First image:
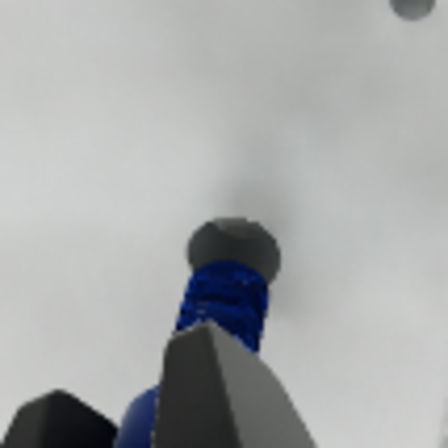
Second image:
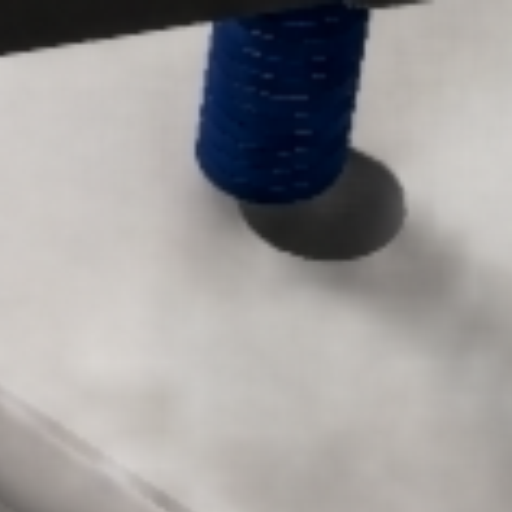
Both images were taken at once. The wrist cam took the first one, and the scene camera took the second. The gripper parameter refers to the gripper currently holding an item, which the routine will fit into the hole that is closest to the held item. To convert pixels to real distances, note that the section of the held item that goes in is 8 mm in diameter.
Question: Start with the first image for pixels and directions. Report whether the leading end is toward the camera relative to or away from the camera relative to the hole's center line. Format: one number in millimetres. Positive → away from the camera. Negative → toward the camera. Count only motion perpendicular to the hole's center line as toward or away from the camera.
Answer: 3.7
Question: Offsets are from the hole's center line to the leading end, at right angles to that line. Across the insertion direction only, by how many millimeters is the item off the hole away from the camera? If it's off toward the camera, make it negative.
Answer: +3.7 mm
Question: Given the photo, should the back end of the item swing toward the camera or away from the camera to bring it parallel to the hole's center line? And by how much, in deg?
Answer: 0°
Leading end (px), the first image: [228, 291]
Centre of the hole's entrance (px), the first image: [233, 257]
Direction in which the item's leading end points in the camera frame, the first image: [0.17, -0.59, 0.79]
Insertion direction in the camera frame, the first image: [0.17, -0.59, 0.79]
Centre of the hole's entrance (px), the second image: [322, 199]
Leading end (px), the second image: [270, 156]
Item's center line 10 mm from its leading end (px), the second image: [291, 17]
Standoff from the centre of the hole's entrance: 0.5 mm
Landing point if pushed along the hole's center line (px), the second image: [269, 163]
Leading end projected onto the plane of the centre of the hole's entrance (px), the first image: [229, 287]
